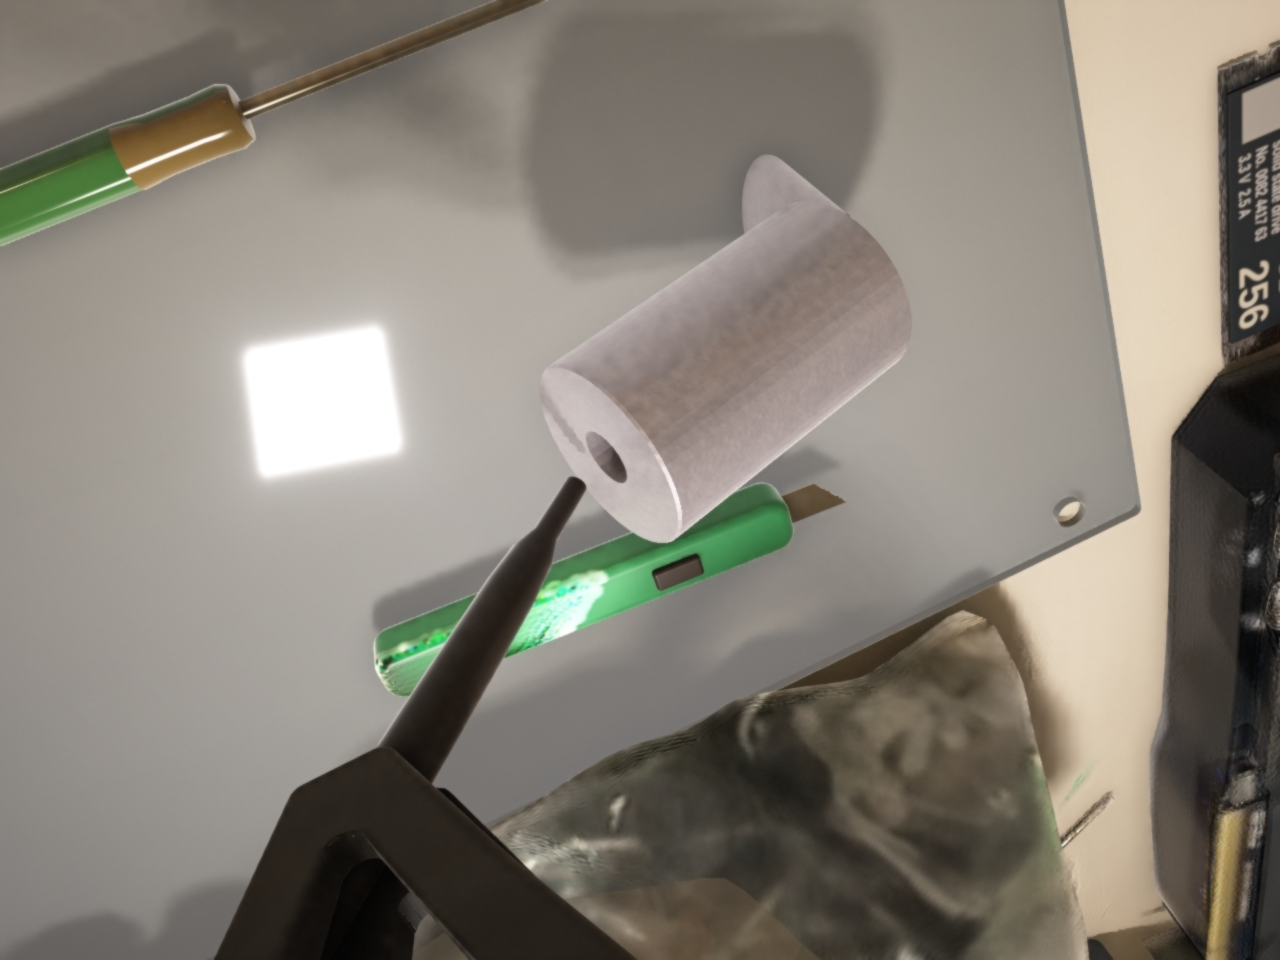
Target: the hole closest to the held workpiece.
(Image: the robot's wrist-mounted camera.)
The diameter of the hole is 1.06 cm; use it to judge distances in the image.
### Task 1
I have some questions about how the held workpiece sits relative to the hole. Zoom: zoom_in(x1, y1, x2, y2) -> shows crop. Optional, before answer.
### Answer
zoom_in(370, 360, 620, 610)
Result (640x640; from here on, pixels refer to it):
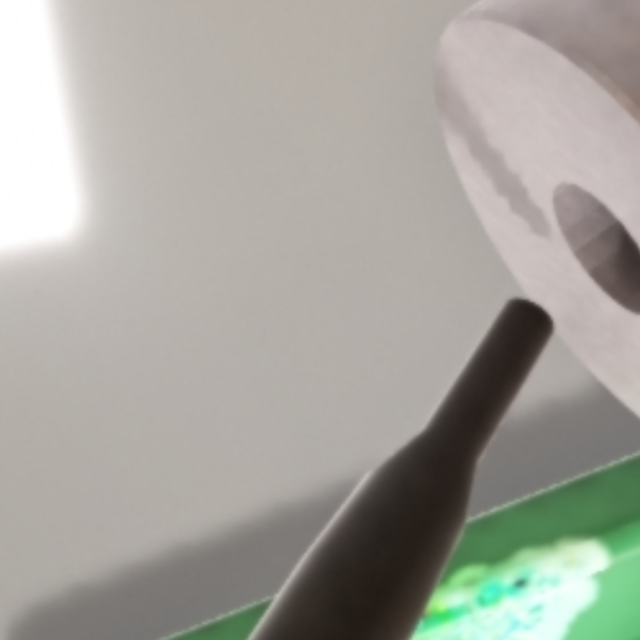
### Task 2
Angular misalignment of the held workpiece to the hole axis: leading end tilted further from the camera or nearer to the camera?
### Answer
further
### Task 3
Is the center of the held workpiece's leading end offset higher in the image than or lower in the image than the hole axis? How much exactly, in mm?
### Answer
lower, 0.7 mm
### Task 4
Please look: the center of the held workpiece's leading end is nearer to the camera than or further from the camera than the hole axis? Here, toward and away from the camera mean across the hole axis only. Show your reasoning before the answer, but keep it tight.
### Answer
Leading end at [527, 320], hole at [604, 249]
Gap along the axis ≈ 5.5 mm
Pushed straight in, it lands at [588, 274]
Its miss has a component of 27.8 px further from the camera
Scale that way ≈ 5.29 px/mm
Offset = 27.8 / 5.29 = 5.3 mm
Final answer: further
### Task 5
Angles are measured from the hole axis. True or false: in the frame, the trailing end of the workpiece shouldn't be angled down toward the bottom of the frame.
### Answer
True
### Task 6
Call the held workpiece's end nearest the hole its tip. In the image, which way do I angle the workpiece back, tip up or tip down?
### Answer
Tip down
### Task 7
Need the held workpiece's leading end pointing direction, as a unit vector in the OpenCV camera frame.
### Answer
[0.37, -0.65, 0.66]
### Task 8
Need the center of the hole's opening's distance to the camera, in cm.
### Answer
18.9 cm
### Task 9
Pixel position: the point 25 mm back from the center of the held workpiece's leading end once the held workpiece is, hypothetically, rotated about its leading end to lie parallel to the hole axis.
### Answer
[233, 537]
